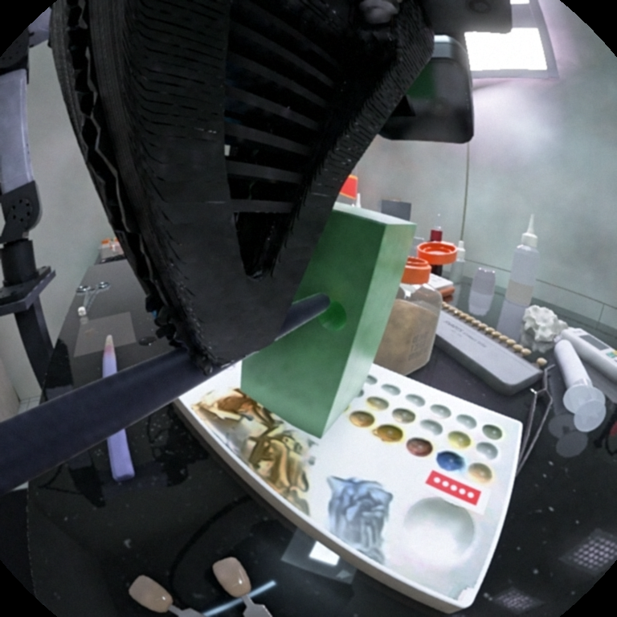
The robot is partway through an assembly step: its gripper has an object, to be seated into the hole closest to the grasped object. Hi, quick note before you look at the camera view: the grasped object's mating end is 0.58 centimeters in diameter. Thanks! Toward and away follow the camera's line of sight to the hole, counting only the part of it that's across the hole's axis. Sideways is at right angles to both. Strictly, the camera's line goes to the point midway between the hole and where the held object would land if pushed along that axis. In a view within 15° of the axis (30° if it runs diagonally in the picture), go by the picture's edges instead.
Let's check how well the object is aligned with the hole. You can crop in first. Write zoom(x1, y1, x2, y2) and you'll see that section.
zoom(250, 220, 380, 350)
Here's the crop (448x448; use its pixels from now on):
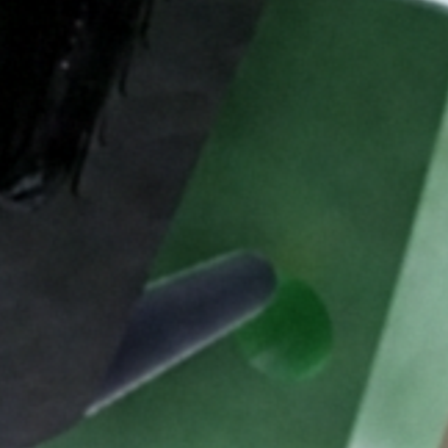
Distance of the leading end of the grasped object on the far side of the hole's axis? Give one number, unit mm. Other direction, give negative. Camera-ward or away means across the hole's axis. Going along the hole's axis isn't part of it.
-3.2
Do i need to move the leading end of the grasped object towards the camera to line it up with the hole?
No
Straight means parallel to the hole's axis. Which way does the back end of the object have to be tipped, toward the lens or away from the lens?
Toward the lens
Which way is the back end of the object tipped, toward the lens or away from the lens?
Away from the lens
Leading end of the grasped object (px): (259, 275)
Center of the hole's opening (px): (280, 327)
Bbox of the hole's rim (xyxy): [231, 272, 332, 381]
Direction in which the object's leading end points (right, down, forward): [0.59, -0.29, 0.75]
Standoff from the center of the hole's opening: 3.6 mm
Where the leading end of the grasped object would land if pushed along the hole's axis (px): (281, 264)
